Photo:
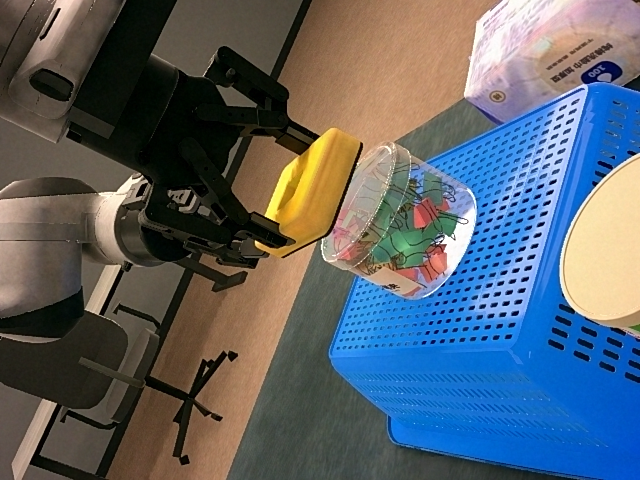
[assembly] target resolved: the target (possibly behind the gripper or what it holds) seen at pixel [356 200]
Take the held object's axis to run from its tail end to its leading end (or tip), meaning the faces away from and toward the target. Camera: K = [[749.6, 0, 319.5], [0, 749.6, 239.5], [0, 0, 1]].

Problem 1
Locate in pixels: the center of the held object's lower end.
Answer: (320, 204)
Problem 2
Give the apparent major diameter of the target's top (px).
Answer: 137
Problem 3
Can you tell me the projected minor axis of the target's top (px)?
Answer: 44
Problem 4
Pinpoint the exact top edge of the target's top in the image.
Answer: (389, 139)
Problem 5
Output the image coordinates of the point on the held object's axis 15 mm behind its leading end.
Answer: (302, 195)
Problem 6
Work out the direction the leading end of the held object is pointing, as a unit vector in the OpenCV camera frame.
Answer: [0.88, 0.41, 0.25]
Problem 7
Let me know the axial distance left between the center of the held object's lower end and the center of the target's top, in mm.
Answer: 19
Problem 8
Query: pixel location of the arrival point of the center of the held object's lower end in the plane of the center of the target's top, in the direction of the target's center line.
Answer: (342, 216)
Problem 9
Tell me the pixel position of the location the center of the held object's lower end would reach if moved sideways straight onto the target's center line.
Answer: (334, 188)
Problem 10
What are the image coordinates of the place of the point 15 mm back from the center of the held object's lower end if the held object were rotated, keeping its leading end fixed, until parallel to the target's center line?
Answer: (302, 195)
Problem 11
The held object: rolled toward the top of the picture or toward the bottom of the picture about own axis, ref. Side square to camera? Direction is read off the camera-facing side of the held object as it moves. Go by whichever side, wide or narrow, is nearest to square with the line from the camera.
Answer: up
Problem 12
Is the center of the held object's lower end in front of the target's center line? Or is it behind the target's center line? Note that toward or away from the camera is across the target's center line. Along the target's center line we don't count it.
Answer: behind
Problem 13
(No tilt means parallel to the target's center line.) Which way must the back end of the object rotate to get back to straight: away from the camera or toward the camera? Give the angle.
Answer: Toward the camera, 3°
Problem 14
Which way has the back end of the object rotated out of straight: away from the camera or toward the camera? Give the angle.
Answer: Away from the camera, 3°
